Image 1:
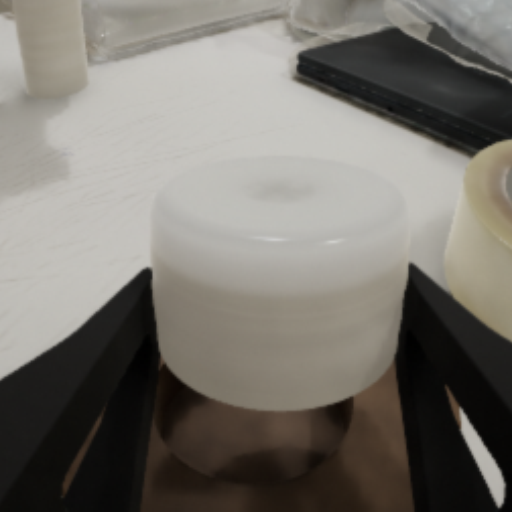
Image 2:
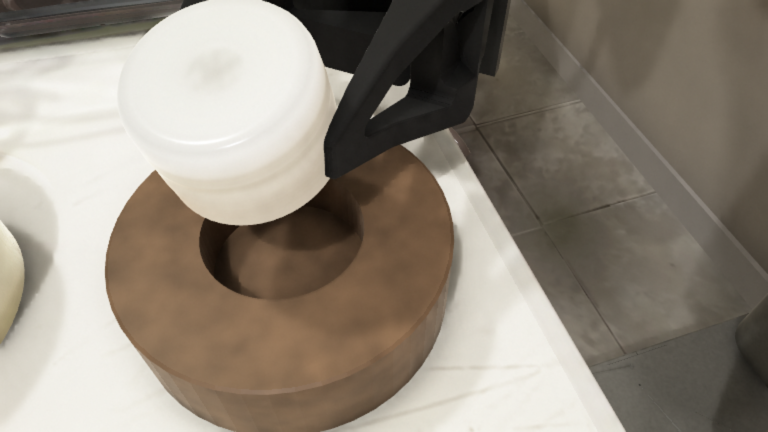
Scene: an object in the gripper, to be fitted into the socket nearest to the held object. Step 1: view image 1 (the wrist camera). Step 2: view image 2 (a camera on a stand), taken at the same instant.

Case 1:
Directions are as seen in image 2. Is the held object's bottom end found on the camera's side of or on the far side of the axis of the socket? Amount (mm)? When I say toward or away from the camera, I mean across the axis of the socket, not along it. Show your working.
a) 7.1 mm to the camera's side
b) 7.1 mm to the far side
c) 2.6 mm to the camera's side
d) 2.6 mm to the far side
Image 2: leading end at [254, 144], socket at [282, 228]
Image 1: leading end at [277, 330], socket at [252, 395]
Let g be the gap along the axis, d the offset away from image 2's camera, and s the offset to the right in image 2
s ≈ -2.3 mm
In image 2 it looks 26.5 mm out along the axis: 0.63 g + 0.77 d + 0.01 s = 26.5
In image 1 it looks 14.9 mm out along the axis: 0.55 g - 0.66 d - 0.51 s = 14.9
Solving: g = 33.5 mm, d = 7.1 mm
Answer: b

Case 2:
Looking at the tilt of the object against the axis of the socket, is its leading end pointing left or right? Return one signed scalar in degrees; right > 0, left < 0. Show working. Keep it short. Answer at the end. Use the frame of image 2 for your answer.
Leading end at [254, 144]
30 mm back along its center line: [219, 80]
If it were straight, that would be at [234, 60]
The difference has a component of 18.3 px left
At about 3.96 px/mm, that's 18.3 / 3.96 = 4.6 mm
Its upper end leans asin(4.6 / 30) = 9° that way, so its leading end points right
Answer: 9

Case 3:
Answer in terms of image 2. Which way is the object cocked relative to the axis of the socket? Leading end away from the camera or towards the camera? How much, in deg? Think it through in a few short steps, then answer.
Leading end at [254, 144]
30 mm back along its center line: [219, 80]
If it were straight, that would be at [234, 60]
The difference has a component of 13.5 px towards the camera
At about 2.33 px/mm, that's 13.5 / 2.33 = 5.8 mm
Its upper end leans asin(5.8 / 30) = 11° that way, so its leading end points away from the camera
Answer: Away, 11°
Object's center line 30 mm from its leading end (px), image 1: [280, 209]
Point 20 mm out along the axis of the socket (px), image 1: [251, 352]
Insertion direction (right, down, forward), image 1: [-0.02, 0.89, 0.45]
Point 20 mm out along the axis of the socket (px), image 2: [273, 188]
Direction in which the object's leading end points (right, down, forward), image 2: [0.10, 0.44, 0.89]
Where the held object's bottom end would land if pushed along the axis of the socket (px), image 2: [272, 215]
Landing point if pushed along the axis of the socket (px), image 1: [275, 407]

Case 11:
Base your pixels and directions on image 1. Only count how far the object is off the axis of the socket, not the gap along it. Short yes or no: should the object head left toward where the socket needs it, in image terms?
Yes
